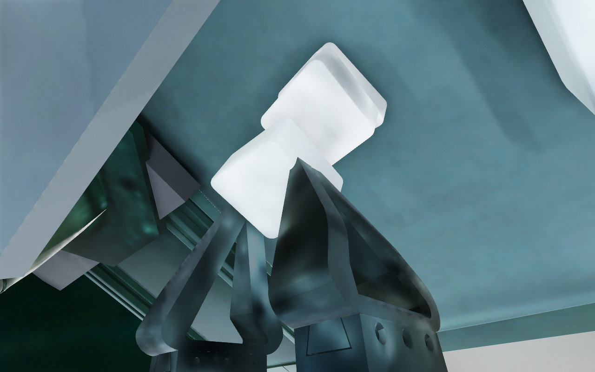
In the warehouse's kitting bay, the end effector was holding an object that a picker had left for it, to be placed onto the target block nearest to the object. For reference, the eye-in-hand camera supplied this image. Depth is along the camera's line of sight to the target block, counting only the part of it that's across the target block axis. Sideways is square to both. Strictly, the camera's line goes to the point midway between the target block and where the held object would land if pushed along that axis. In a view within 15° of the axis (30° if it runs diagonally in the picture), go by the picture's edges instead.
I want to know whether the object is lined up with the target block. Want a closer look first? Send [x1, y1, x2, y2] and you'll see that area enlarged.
[100, 0, 400, 300]
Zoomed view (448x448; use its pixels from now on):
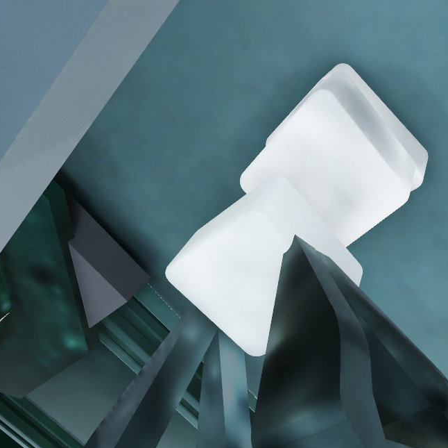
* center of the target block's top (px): (319, 187)
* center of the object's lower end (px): (276, 252)
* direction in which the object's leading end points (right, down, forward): [0.27, -0.59, 0.76]
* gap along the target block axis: 7.0 mm
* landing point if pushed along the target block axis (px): (284, 241)
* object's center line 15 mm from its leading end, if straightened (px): (260, 279)
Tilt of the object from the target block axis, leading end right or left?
left
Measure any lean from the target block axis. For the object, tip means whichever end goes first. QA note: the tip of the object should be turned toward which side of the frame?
Right
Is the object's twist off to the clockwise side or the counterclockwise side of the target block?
clockwise
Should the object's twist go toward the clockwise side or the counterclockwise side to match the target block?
counterclockwise
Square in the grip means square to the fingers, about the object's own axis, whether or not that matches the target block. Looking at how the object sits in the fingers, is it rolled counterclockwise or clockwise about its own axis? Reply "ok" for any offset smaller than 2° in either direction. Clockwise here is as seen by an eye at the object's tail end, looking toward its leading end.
ok
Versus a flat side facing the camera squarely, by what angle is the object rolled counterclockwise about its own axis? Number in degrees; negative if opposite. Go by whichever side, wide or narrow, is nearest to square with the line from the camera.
-24
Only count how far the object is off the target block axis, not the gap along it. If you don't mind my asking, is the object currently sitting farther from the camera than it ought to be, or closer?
farther
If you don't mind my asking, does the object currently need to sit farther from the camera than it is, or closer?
closer
